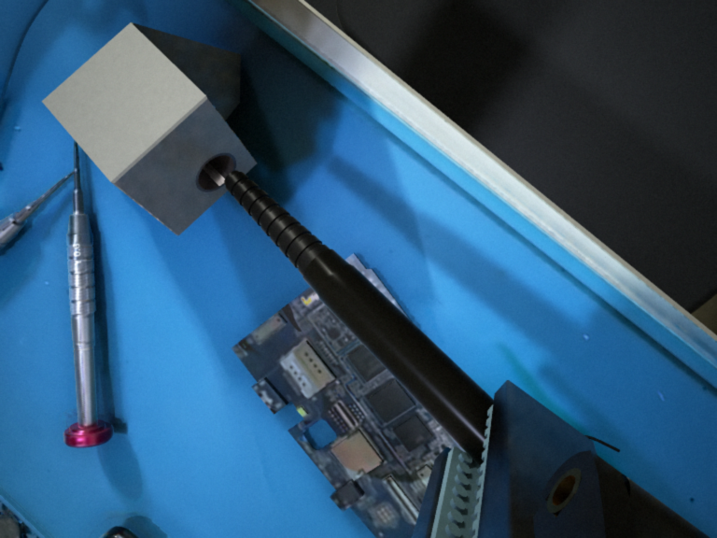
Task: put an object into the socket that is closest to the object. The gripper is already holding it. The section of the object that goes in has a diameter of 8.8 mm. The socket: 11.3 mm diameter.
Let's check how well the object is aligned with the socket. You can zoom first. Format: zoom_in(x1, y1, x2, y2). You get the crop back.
zoom_in(180, 110, 310, 240)
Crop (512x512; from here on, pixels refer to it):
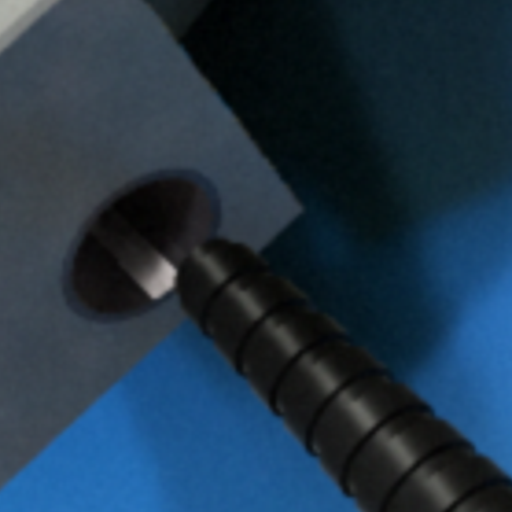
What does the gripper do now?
Swing the object's back end 4 degrees nearer to the camera, pivoting on its leading end. Move the object 2.0 mm to the left and 2.5 mm nearer to the camera. Then guide it straight in.
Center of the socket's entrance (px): (142, 246)
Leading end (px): (202, 265)
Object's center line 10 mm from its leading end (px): (293, 356)
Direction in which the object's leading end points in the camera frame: [-0.68, -0.66, 0.33]
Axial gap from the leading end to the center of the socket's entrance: 2.7 mm
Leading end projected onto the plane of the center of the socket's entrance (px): (179, 242)
